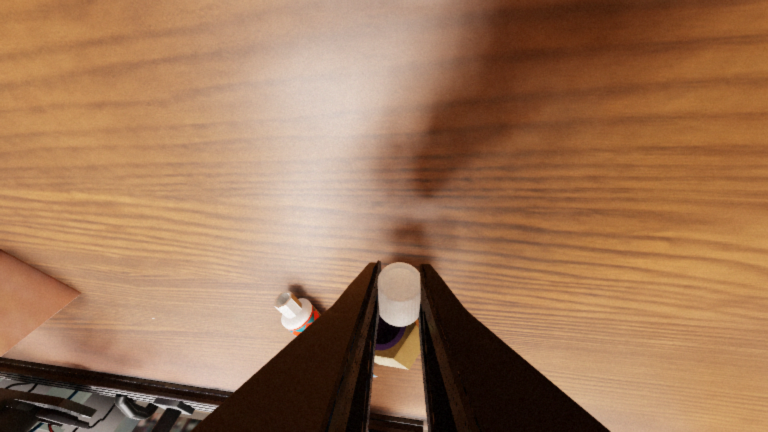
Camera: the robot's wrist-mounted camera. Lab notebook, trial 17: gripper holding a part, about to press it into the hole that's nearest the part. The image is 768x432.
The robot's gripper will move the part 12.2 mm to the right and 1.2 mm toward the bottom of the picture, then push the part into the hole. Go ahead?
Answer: No. That move goes the wrong way. Swing the part's rear end 15.7 degrees to the left and 5.4 degrees toward the bottom of the picture, pivoting on its leading end. Shift the part 12.2 mm to the left and 1.2 mm toward the bottom of the picture. Then guide it straight in.

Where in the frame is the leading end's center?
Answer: [399, 303]

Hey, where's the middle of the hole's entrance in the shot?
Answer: [381, 321]

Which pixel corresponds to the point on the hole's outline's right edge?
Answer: [401, 319]

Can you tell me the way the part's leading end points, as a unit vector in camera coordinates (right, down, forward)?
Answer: [0.03, 0.72, 0.69]

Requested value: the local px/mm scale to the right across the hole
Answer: 2.1

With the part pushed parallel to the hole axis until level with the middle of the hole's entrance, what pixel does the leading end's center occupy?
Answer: [407, 316]

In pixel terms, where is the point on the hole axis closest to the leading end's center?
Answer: [370, 310]
